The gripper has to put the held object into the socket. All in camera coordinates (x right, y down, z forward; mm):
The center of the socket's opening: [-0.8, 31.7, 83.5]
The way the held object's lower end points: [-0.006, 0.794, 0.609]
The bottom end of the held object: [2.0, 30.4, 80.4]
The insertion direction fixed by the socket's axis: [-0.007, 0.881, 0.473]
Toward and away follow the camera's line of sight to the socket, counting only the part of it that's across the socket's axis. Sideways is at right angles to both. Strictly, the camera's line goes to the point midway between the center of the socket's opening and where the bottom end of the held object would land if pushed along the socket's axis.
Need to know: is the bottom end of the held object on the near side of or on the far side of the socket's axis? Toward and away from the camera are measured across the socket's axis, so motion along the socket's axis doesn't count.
Near side

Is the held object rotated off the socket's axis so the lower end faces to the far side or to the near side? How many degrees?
Far side, 9°

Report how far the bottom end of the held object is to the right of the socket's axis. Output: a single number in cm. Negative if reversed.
+0.3
